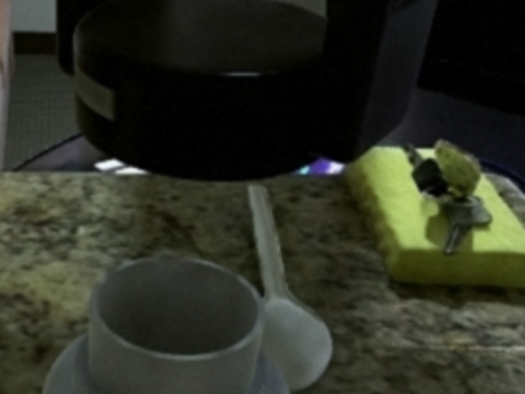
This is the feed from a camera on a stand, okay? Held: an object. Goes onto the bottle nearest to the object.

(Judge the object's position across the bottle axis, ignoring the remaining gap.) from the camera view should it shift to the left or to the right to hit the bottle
to the left
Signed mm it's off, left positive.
-1.2 mm
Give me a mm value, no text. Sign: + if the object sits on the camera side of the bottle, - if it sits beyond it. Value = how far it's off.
-2.9
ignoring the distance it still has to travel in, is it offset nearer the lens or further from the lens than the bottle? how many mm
further from the lens, 2.9 mm
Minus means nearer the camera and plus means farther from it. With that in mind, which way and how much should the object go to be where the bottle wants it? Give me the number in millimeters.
-2.9 mm
